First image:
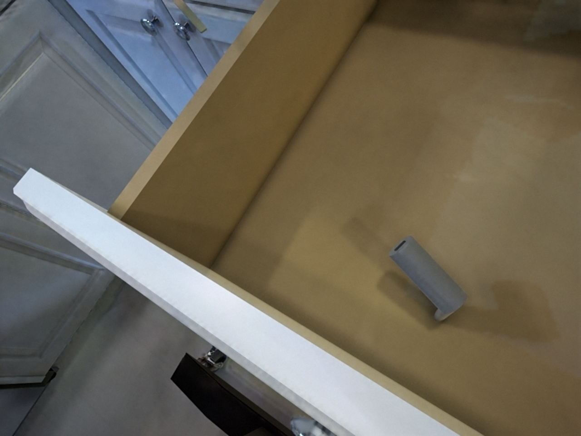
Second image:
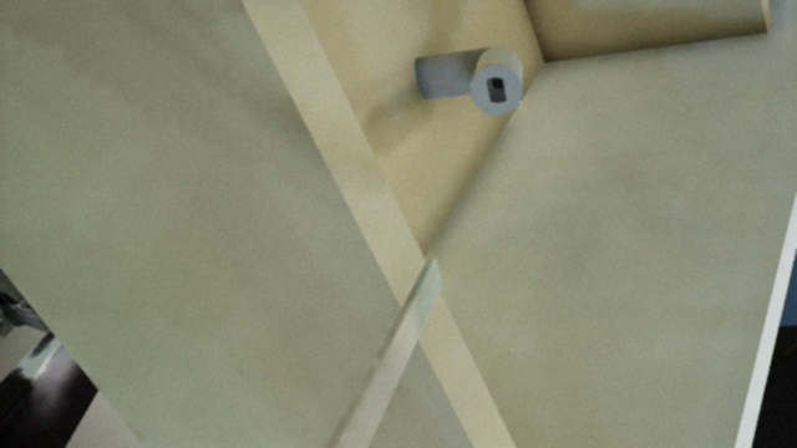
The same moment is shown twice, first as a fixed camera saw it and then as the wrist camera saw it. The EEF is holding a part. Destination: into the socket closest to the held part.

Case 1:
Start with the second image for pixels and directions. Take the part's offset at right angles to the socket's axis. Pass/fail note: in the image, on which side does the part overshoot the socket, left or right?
Left

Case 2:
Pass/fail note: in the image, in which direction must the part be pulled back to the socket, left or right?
Right

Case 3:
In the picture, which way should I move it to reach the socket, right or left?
right

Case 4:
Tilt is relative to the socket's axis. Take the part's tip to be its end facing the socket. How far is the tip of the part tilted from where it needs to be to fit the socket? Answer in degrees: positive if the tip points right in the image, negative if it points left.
+5°

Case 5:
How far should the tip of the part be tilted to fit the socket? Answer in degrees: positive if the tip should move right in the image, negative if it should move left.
-5°

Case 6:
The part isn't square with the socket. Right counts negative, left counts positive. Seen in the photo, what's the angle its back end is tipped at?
5°

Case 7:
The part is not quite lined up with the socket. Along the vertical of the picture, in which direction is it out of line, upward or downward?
Upward

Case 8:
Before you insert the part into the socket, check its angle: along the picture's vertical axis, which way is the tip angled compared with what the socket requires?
Down
